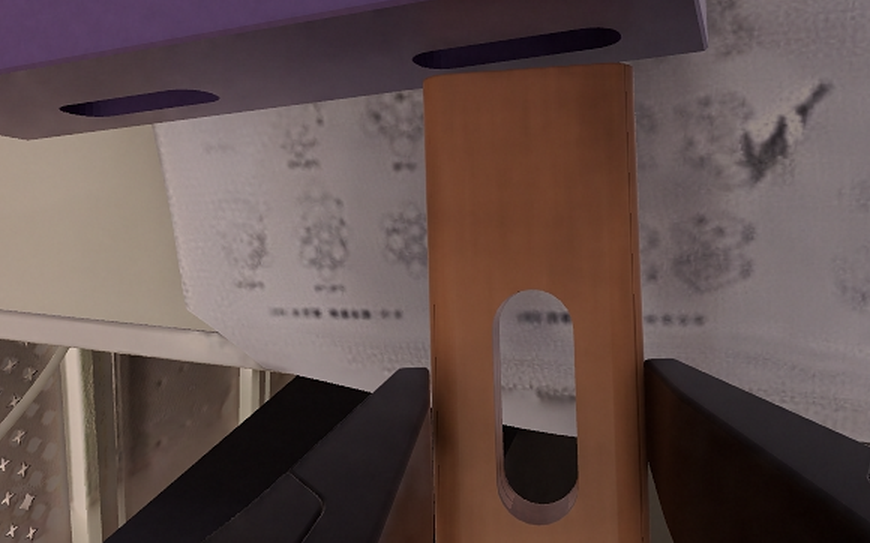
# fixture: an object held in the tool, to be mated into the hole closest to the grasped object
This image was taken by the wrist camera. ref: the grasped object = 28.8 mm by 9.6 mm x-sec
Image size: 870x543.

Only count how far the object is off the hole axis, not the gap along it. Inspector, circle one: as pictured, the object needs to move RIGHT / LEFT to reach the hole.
Left
